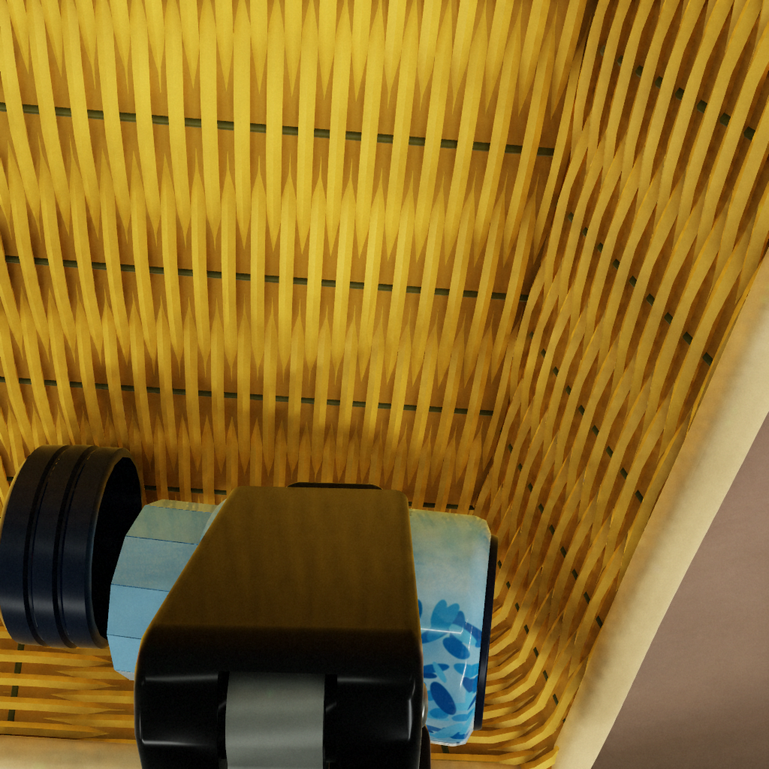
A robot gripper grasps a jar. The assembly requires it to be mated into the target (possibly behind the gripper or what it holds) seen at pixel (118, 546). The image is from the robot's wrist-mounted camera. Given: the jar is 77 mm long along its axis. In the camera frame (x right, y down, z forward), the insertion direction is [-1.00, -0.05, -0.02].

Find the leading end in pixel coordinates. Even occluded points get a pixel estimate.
[146, 587]
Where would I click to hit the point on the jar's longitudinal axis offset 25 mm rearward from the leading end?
[254, 601]
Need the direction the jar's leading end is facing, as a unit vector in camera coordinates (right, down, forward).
[-0.99, -0.09, 0.14]
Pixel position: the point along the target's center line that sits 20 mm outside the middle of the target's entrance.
[206, 551]
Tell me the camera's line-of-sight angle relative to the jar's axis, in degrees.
69.0°
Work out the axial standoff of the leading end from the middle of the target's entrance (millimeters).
8 mm
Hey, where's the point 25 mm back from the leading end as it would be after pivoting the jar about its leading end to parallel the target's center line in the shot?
[258, 592]
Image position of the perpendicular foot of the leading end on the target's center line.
[153, 548]
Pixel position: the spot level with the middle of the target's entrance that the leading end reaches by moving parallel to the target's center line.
[111, 585]
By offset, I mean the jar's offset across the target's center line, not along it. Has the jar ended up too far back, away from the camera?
No
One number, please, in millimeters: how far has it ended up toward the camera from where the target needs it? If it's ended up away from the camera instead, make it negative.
+3 mm
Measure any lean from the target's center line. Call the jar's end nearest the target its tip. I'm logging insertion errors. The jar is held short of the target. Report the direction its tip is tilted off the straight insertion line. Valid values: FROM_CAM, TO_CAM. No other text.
FROM_CAM
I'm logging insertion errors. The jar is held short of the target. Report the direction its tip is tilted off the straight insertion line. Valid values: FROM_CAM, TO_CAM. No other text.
FROM_CAM
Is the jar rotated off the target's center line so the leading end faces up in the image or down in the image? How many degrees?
Up, 3.9°
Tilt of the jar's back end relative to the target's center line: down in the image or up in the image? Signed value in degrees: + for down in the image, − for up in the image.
3.9
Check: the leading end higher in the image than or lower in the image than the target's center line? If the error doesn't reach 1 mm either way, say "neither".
Lower
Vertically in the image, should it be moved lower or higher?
Higher
